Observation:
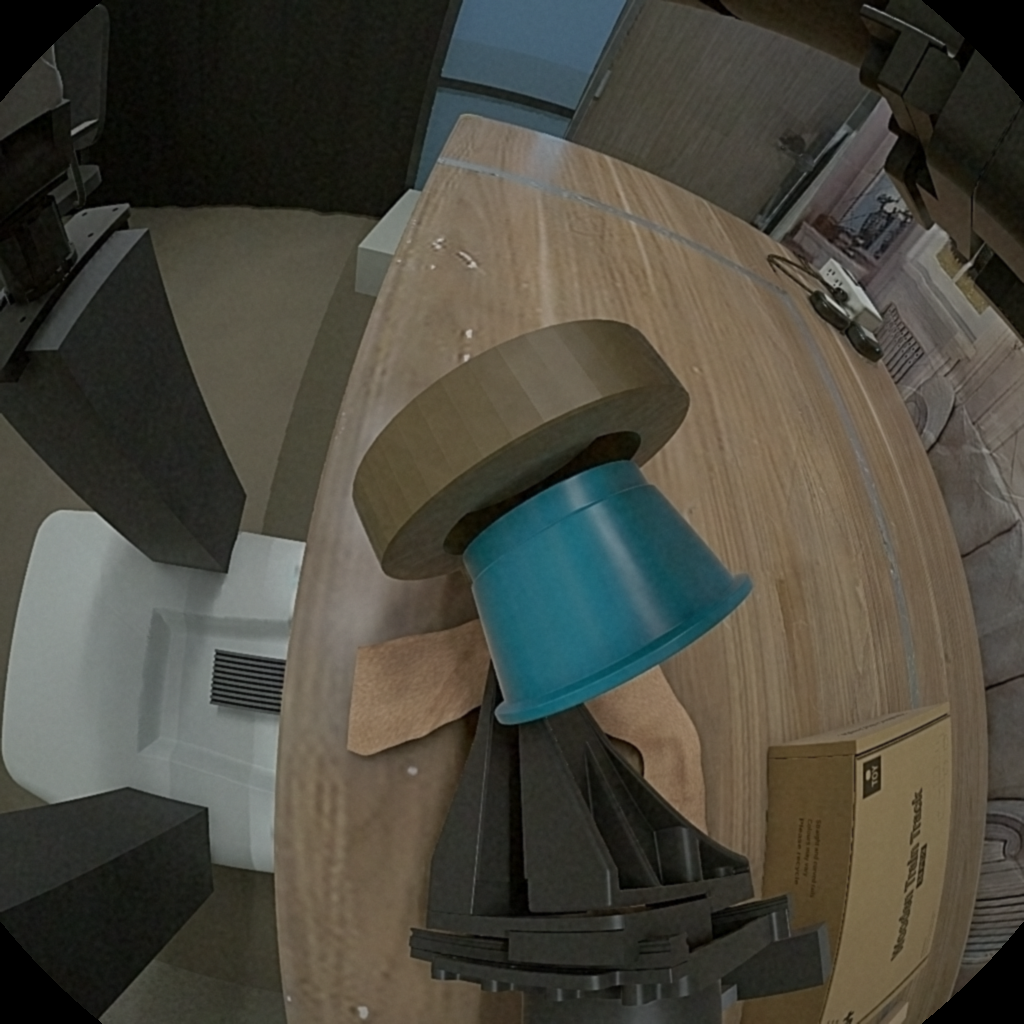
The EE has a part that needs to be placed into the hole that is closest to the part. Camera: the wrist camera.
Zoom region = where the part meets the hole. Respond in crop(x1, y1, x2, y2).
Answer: crop(310, 400, 660, 750)
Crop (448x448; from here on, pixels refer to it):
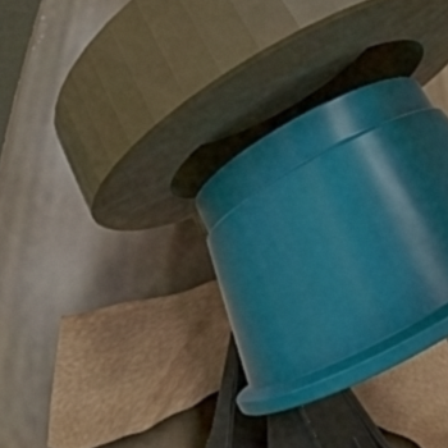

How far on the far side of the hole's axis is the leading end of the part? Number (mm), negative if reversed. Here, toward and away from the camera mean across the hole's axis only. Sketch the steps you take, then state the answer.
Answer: Leading end at (309, 148), hole at (301, 126)
Gap along the axis ≈ 4.5 mm
Pushed straight in, it lands at (299, 131)
Its miss has a component of 3.4 px away from the camera
Scale that way ≈ 1.07 px/mm
Offset = 3.4 / 1.07 = 3.2 mm
Final answer: 3.2

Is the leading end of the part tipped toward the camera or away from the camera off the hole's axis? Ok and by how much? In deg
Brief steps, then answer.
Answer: If it were straight, the part would be seen about 79° from end-on
It's seen about 78° from end-on
Its tail end leans 79 - 78 = 1° toward the camera, so its leading end points away from the camera
Final answer: away, 1°
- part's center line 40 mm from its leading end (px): (399, 313)
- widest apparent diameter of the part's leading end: 254 px
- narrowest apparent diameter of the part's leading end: 56 px
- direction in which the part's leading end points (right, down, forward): [-0.45, -0.85, 0.26]
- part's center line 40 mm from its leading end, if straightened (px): (402, 311)
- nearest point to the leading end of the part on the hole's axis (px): (311, 144)
